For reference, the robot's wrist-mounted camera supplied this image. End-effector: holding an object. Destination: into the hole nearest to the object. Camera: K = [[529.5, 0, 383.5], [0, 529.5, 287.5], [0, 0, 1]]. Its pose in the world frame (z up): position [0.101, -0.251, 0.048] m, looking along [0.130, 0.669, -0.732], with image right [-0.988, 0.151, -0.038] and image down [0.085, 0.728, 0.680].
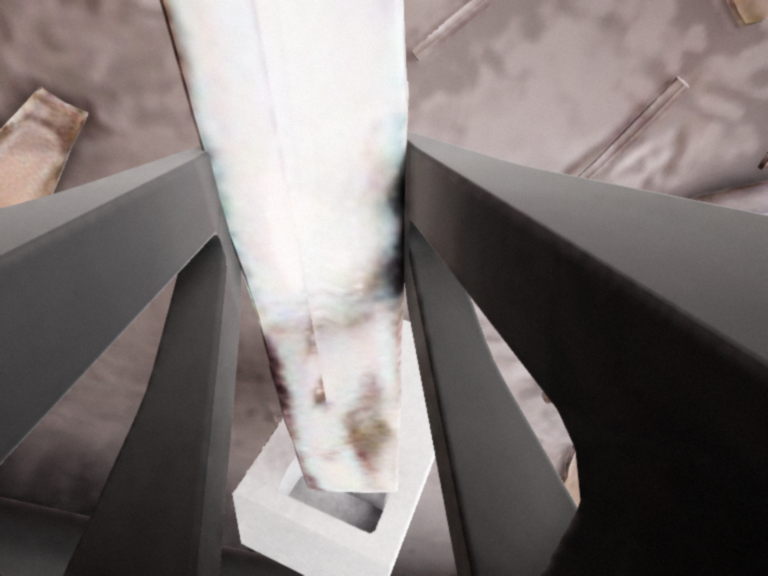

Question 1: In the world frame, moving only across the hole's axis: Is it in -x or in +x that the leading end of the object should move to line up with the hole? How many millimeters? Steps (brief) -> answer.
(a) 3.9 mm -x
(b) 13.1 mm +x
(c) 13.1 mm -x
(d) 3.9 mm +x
Move right ≈ -4.1 mm, along [-0.97, 0.26, 0.03]
Move away from the camera ≈ 1.6 mm, along [-0.03, 0.01, -1.00]
x: -4.1 × -0.97 + 1.6 × -0.03 = 3.9 mm
Answer: d

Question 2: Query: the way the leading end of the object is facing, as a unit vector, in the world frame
[0.12, 0.99, 0.00]

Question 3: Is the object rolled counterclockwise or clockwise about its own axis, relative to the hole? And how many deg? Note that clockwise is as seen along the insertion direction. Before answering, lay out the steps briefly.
Across its leading end, its midline runs from (309, 474) to (396, 478)
Matched to the hole, that would run from (314, 461) to (393, 492)
So it's rolled about 19° counterclockwise
Answer: counterclockwise, 19°

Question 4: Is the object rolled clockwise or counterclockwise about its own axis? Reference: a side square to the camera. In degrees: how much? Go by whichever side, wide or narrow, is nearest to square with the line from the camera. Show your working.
Across its leading end, its midline runs from (309, 474) to (396, 478)
Square to the camera, that would run from (309, 484) to (396, 468)
So it's rolled about 14° clockwise
Answer: clockwise, 14°

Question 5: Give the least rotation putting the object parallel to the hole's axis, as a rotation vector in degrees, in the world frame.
[0, 0, -8]

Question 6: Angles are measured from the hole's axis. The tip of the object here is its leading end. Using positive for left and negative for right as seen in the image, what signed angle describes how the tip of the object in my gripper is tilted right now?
-8°

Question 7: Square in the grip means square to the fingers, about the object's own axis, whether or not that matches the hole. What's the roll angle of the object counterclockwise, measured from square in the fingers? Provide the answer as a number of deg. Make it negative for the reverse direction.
-9

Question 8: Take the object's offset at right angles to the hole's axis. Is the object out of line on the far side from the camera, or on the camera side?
On the camera side, 1.6 mm.

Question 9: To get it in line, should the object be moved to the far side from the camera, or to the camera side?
To the far side from the camera, 1.6 mm.
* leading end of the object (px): (353, 476)
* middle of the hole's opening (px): (335, 487)
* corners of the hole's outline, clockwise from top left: (302, 444), (394, 485), (372, 536), (274, 490)
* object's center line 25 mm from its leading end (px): (344, 419)
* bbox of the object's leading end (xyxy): [308, 458, 396, 495]
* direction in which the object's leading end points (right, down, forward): [0.03, 0.73, 0.68]
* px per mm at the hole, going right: 3.9
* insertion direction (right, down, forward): [-0.11, 0.72, 0.68]
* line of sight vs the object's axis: 28°
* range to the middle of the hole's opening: 14.7 cm
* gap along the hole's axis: 9.8 mm
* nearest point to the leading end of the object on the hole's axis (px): (337, 468)
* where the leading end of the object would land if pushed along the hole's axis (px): (350, 495)
